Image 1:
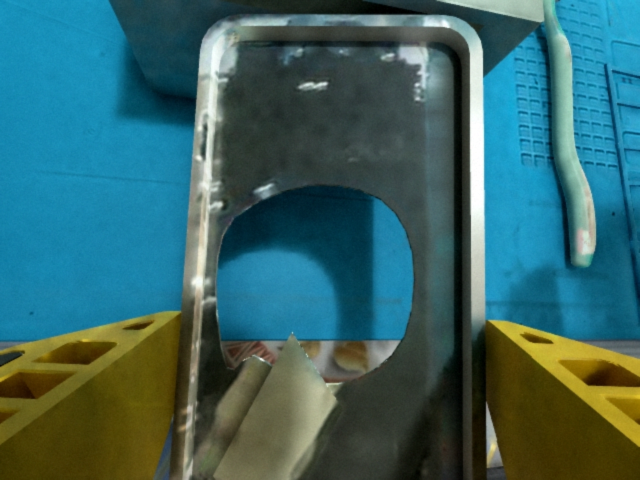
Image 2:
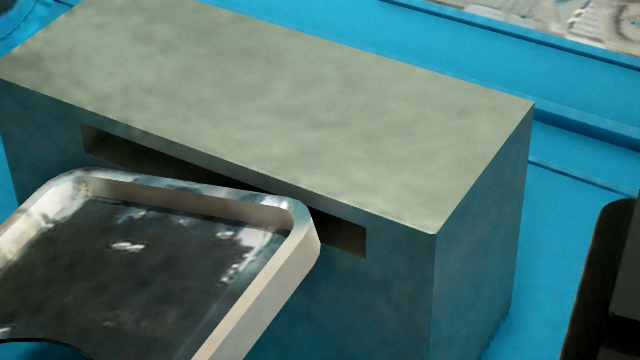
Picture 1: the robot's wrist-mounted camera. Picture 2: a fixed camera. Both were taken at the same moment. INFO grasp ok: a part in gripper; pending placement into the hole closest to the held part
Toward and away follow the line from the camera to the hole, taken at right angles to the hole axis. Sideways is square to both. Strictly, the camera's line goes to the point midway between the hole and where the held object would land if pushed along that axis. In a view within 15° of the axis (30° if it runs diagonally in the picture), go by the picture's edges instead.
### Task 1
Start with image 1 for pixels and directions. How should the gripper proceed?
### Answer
Swing the part's back end 4° closer to the camera, pivoting on its leading end. Roll it 13° clockwise, as seen from its back end. Move the part 0.37 cm right. Then slide it straight in.
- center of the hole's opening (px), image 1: (352, 12)
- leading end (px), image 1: (339, 24)
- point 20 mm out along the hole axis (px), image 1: (351, 73)
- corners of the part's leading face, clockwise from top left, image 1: (222, 14), (461, 14), (452, 34), (230, 33)
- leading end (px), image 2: (192, 194)
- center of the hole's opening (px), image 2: (215, 186)
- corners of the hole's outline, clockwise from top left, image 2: (78, 121), (366, 227), (366, 259), (84, 151)
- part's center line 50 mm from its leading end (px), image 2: (58, 343)
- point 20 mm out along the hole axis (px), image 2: (164, 236)
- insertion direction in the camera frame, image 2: [0.51, -0.56, 0.66]
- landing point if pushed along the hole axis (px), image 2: (202, 184)
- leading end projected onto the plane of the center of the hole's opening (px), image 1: (340, 12)

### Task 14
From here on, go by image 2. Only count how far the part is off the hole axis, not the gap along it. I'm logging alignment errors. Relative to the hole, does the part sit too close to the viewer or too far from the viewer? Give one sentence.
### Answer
It sits too far from the viewer.

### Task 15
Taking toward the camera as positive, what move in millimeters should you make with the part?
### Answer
2.8 mm
